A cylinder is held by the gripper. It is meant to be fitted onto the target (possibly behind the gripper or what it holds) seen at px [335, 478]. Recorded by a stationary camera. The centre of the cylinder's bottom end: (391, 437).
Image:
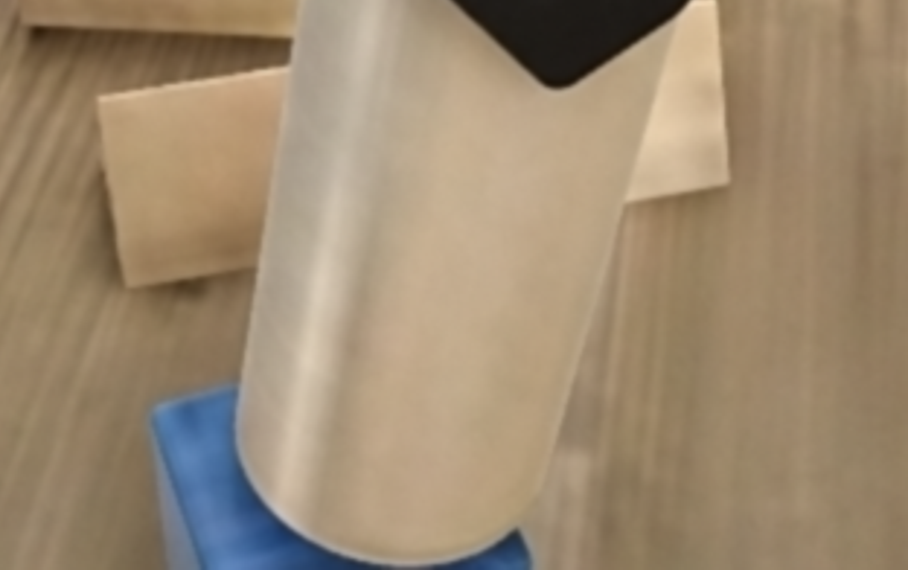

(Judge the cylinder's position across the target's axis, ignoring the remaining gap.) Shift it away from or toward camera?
Toward
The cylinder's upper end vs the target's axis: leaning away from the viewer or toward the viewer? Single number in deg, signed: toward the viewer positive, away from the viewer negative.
-2
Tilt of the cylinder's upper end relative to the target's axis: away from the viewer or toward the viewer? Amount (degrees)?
2 degrees away
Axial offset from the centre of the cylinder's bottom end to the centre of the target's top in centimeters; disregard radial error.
0.4 cm
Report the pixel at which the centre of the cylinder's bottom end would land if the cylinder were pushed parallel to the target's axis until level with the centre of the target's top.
(391, 464)
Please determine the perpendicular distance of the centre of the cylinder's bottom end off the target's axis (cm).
0.5
